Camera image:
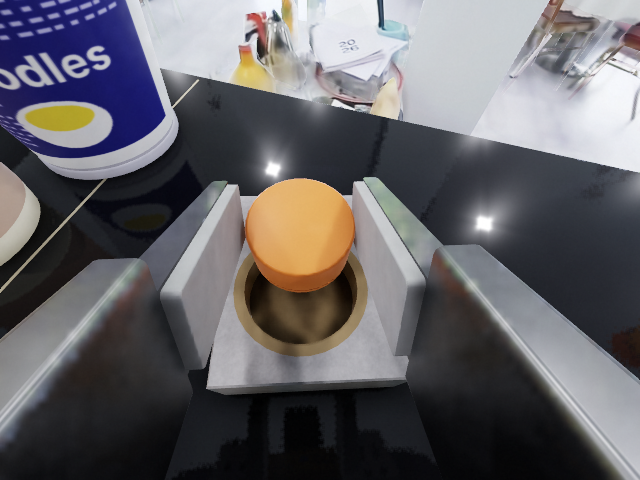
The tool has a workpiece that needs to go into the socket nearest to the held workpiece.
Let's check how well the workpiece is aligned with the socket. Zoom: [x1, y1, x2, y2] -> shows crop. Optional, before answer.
[170, 150, 430, 410]
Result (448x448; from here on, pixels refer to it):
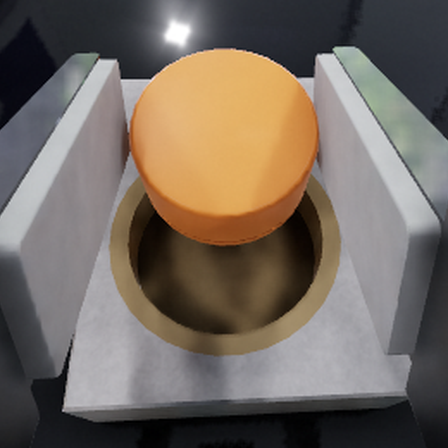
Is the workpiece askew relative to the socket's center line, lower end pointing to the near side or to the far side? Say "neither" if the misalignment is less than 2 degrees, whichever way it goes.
Far side
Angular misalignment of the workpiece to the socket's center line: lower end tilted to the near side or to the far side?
Far side
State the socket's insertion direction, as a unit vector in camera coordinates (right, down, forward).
[-0.05, 0.53, 0.85]
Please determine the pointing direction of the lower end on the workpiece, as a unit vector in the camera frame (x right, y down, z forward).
[-0.05, 0.40, 0.92]
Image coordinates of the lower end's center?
(226, 165)
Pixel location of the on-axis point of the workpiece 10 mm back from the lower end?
(225, 144)
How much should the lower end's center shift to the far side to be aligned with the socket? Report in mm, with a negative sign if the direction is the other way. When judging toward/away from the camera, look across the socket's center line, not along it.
-13
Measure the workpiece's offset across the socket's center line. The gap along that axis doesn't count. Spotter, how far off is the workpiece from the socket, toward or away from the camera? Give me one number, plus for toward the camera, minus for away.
-13 mm
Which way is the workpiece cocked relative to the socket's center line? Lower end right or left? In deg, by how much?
0 degrees
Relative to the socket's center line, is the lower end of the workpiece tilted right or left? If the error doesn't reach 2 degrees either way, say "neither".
neither
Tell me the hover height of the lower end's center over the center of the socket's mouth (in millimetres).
5
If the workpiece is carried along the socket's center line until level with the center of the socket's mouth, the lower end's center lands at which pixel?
(226, 176)
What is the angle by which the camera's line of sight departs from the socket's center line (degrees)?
23
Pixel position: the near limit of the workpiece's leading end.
(227, 246)
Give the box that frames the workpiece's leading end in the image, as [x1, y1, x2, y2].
[144, 95, 306, 245]
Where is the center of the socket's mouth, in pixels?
(226, 234)
